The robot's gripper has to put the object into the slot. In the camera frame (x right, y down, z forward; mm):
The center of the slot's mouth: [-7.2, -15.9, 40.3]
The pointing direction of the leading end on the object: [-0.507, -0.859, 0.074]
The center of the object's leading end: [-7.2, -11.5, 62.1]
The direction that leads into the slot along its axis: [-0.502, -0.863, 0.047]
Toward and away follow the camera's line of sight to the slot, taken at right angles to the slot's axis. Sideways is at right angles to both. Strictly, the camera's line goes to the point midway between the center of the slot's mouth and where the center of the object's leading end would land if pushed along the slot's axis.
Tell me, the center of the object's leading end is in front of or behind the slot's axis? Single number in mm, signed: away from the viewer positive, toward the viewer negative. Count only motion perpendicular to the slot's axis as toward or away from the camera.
21.9
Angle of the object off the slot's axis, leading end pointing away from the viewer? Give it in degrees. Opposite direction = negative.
2
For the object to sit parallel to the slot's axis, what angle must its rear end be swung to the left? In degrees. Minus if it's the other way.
0
